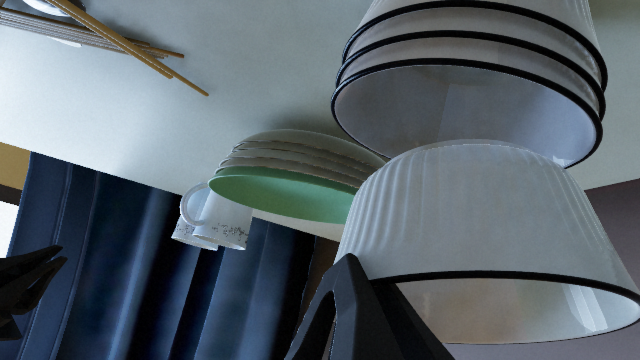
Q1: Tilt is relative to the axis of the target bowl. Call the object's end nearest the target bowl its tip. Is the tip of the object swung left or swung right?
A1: It's swung left.
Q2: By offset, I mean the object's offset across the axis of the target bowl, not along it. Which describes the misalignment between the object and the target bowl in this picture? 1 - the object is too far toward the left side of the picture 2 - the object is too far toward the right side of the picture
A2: 2
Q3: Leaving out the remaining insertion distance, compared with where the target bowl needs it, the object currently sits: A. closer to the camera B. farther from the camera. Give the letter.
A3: B
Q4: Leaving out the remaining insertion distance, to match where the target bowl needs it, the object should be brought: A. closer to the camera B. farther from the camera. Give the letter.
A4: A
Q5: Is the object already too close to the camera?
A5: No
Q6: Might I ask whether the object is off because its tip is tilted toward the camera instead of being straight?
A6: No
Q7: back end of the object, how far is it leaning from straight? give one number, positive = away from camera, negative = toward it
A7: -9°
